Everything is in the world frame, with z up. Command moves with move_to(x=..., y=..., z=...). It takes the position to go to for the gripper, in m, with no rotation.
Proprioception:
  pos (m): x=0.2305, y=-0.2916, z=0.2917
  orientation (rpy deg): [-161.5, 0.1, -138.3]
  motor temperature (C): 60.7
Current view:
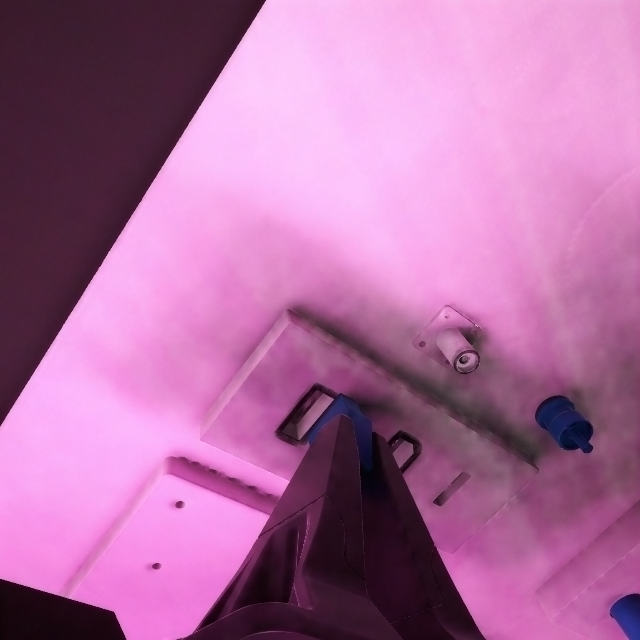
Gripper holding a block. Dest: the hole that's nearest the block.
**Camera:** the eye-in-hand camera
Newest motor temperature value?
60.7 C
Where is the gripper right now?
x=0.2305, y=-0.2916, z=0.2917
